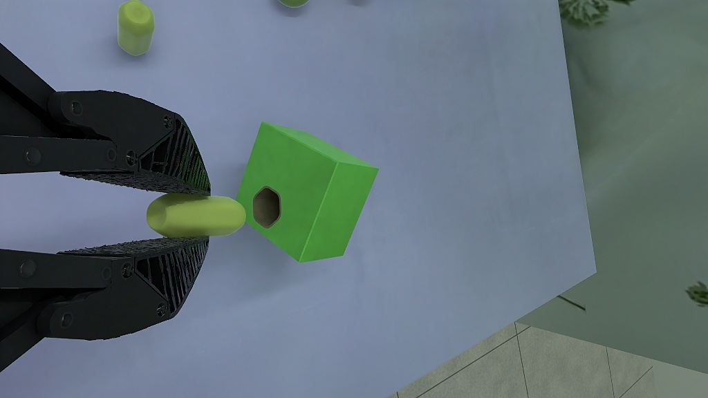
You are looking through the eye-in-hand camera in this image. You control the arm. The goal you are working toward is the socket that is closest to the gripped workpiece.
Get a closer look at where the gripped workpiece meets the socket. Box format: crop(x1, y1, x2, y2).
crop(90, 110, 320, 340)
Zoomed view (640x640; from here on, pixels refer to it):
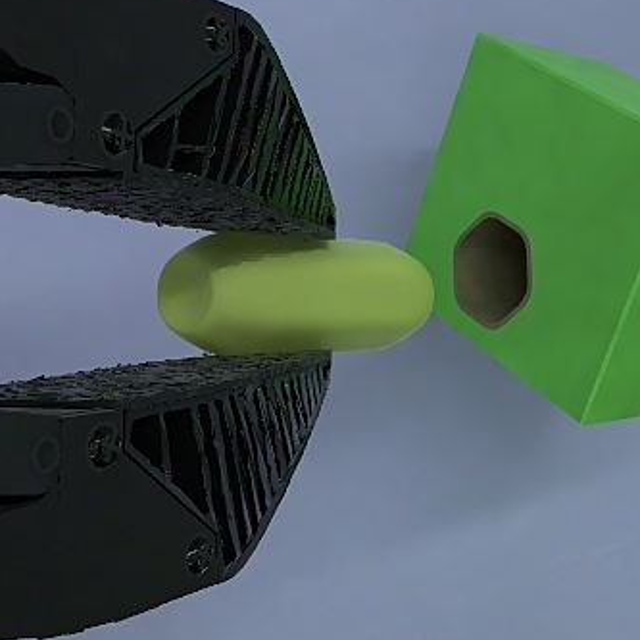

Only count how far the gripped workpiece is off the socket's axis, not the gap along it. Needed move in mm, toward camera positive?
-3.0 mm

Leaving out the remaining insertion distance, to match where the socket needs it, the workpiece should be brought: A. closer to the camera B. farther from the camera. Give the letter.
B

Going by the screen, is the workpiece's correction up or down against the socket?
The correction is up on the screen.

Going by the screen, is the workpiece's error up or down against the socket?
The error is down on the screen.

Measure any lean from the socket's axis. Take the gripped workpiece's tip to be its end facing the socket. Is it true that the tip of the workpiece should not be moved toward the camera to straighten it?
No

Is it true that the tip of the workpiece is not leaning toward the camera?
Yes

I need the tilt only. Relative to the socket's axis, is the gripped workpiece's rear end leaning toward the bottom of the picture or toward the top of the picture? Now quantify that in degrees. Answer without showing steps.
Up, 1 deg
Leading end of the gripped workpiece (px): [408, 296]
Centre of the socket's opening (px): [491, 270]
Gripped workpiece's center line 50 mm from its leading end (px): [197, 292]
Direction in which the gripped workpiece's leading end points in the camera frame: [0.40, 0.05, 0.92]
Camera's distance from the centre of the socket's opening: 25.1 cm

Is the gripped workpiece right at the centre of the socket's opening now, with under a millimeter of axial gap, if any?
No
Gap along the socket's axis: 25.3 mm
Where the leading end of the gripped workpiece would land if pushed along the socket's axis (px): [501, 294]
